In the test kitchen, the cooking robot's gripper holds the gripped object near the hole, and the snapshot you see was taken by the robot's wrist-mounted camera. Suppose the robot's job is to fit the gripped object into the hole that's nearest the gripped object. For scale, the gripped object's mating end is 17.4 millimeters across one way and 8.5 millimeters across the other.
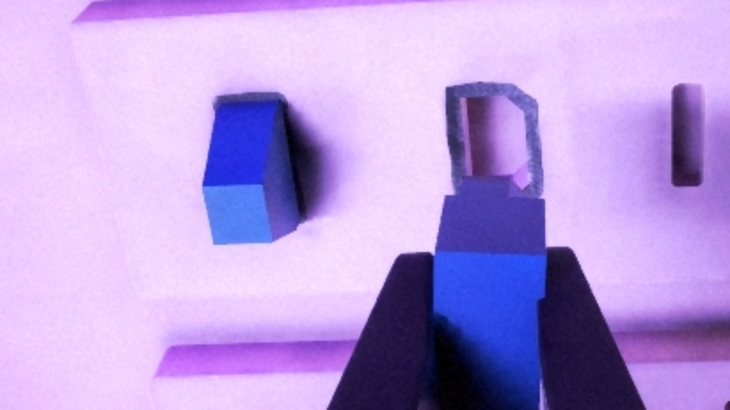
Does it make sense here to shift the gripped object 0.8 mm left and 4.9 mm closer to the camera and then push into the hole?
No. That move goes the wrong way. Swing the gripped object's rear end 7° farther from the camera, pivoting on its leading end. Twist it 5° counterclockwise, as seen from its rear end. Shift the gripped object 0.8 mm left and 4.9 mm farther from the camera. Then guide it straight in.
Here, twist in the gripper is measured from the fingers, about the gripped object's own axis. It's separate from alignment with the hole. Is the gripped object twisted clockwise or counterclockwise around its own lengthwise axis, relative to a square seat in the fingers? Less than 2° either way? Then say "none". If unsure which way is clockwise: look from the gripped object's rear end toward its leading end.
Clockwise
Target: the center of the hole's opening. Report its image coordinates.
[495, 151]
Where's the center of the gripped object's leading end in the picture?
[495, 241]
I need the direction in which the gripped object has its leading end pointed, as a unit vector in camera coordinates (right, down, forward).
[0.06, -0.36, 0.93]
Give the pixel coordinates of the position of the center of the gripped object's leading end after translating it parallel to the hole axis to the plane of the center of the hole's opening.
[503, 122]
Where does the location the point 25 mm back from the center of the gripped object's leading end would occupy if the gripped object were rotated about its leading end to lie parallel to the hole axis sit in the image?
[486, 364]
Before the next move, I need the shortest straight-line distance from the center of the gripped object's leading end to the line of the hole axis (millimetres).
4.9 mm
